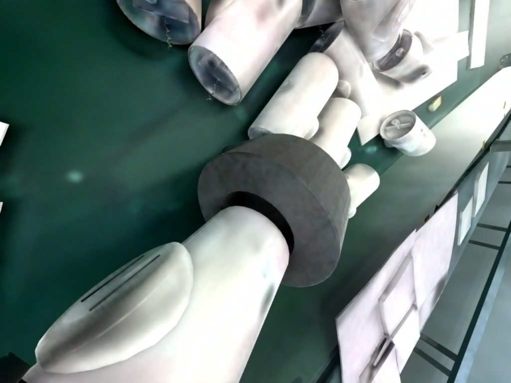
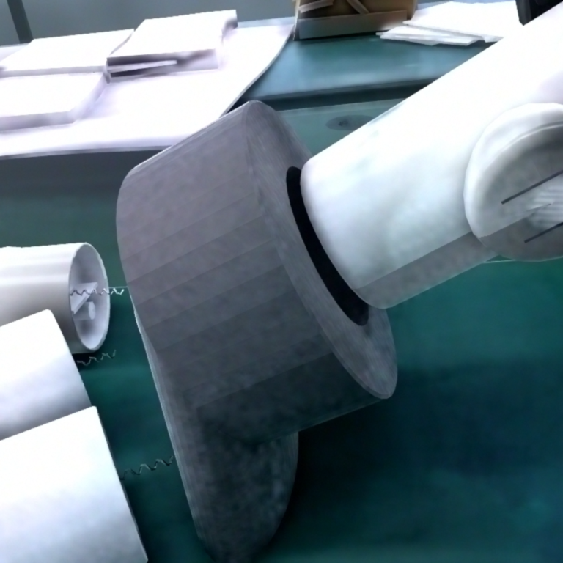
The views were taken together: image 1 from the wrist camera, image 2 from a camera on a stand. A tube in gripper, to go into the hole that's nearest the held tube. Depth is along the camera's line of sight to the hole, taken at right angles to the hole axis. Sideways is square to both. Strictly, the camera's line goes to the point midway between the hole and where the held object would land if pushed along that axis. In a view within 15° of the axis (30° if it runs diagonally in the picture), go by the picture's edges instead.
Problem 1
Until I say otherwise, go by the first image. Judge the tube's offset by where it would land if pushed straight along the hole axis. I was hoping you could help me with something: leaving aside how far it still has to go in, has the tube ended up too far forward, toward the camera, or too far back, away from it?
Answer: back
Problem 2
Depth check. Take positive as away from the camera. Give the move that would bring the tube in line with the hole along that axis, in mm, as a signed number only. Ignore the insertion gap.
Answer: -5.1
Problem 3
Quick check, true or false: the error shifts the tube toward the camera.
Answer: False
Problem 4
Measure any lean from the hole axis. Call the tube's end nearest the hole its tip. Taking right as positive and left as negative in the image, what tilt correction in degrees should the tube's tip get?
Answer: 1.9°
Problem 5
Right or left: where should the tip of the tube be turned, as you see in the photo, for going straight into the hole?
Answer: right
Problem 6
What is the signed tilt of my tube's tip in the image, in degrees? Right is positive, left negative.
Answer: -1.9°
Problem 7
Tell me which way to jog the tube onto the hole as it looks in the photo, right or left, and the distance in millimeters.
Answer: Left, 2.6 millimeters
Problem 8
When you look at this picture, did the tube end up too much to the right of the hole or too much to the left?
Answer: right
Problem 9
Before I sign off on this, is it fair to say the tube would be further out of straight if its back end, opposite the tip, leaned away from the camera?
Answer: No
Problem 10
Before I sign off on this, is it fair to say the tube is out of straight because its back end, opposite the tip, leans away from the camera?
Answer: No
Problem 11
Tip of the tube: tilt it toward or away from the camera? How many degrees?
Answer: Toward, 5.0°
